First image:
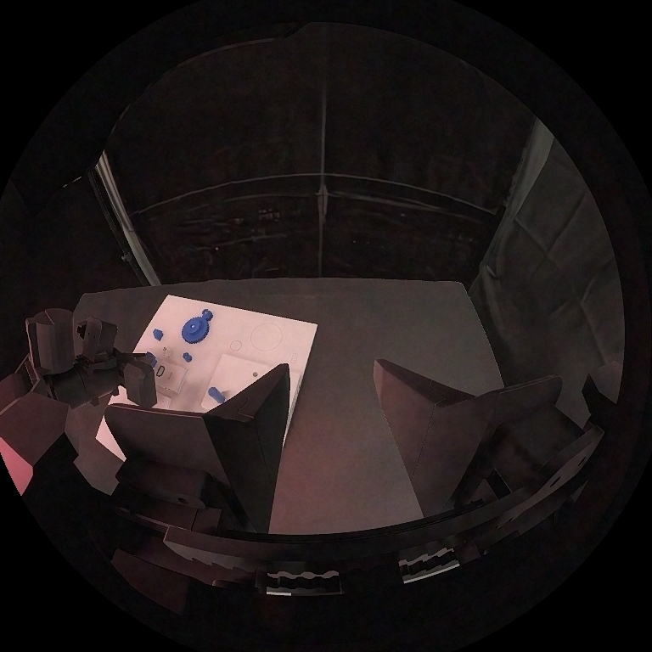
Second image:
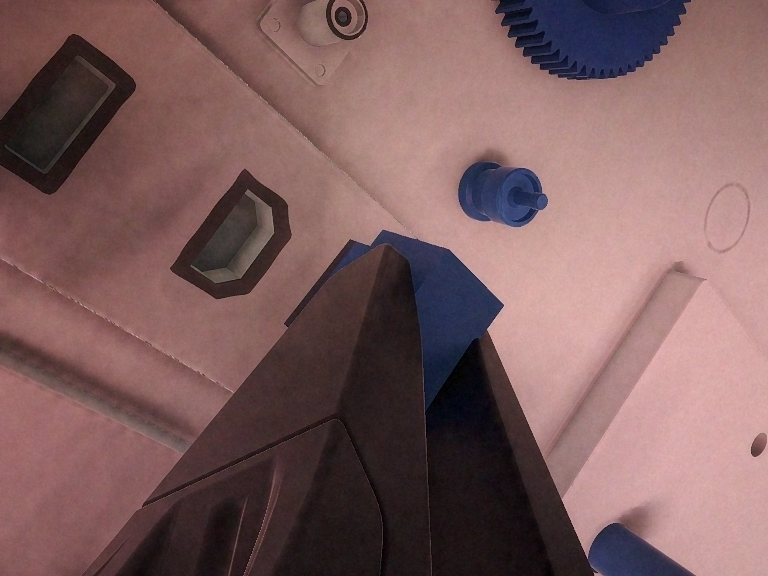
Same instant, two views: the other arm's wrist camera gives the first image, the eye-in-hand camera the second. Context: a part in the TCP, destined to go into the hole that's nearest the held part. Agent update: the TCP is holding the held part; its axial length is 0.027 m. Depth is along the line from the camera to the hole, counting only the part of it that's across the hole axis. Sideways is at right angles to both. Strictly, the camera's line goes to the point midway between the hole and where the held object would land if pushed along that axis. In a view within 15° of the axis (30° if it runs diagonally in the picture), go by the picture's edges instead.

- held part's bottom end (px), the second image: (334, 295)
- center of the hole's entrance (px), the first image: (160, 371)
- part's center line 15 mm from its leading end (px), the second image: (381, 320)
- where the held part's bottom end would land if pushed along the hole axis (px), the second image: (265, 255)
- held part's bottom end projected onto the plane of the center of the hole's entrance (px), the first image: (163, 371)
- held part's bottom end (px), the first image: (154, 364)
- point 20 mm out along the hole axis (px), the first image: (155, 366)
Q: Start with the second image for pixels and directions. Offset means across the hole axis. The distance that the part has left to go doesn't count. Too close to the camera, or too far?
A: Too far.
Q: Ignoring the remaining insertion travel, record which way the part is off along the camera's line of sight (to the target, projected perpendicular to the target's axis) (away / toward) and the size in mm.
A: Away, 6.1 mm
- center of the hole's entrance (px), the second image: (239, 242)
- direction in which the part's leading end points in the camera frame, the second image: [-0.49, -0.21, 0.85]
